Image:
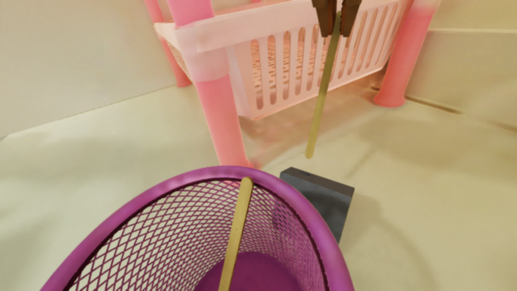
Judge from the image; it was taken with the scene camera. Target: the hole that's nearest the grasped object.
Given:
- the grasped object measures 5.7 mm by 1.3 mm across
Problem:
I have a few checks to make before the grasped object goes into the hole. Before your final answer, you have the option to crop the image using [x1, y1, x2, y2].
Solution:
[260, 100, 360, 200]
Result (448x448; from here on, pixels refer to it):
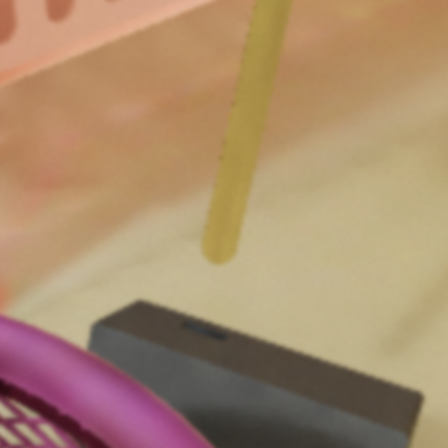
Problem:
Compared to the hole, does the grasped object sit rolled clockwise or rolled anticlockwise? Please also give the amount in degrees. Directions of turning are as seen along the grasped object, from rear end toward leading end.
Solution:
Hard to tell from this view: somewhere between 2° anticlockwise and 43° anticlockwise. A closer look or another angle would help.
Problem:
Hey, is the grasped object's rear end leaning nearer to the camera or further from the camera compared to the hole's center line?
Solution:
Further
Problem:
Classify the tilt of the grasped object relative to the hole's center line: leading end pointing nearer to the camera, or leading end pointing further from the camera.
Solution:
Nearer
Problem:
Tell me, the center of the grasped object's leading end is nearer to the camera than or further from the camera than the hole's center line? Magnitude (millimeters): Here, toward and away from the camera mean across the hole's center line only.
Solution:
0 mm
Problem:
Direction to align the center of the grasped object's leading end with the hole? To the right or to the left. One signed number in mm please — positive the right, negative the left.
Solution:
1
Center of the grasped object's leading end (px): [215, 263]
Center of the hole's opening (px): [203, 331]
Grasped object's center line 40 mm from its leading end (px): [267, 29]
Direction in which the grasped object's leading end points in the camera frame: [-0.19, 0.98, 0.09]
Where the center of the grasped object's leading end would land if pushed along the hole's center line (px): [200, 329]
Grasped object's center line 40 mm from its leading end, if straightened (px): [266, 25]
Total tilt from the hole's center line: 8°
